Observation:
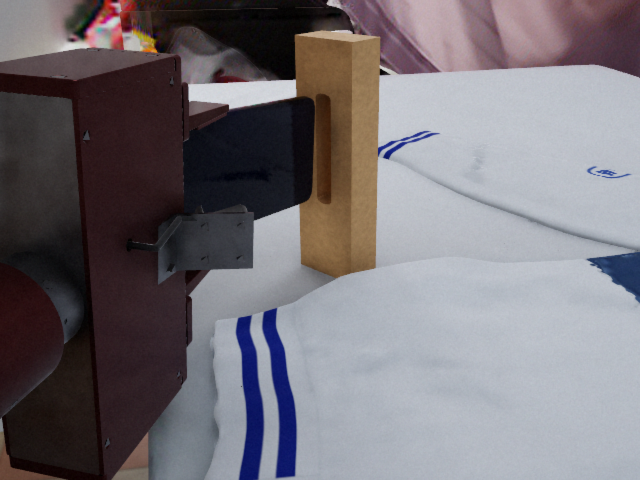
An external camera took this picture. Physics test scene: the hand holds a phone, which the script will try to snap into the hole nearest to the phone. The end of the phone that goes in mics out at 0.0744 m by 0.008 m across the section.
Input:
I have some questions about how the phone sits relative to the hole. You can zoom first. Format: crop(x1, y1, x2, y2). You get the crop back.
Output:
crop(130, 0, 370, 240)
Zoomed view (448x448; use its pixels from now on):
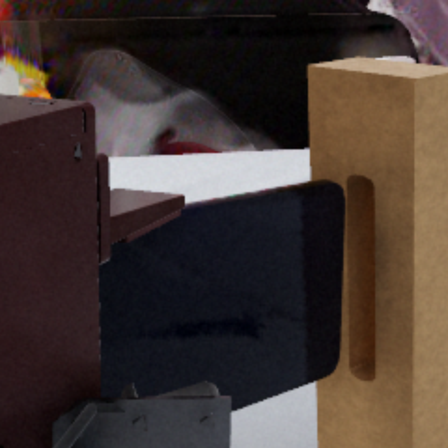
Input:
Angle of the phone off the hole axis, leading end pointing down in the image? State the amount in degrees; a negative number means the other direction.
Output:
1
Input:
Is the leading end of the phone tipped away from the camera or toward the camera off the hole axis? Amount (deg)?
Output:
8° away
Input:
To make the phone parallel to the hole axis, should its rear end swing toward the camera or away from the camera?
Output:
Away
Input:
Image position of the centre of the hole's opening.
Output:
[361, 281]
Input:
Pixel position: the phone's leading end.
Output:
[337, 276]
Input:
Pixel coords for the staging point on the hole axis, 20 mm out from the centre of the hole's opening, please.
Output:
[324, 293]
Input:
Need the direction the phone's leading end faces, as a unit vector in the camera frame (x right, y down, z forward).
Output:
[0.59, -0.26, 0.77]
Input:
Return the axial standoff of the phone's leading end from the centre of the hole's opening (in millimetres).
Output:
10.4
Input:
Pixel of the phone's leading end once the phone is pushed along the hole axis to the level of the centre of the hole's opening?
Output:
[356, 270]
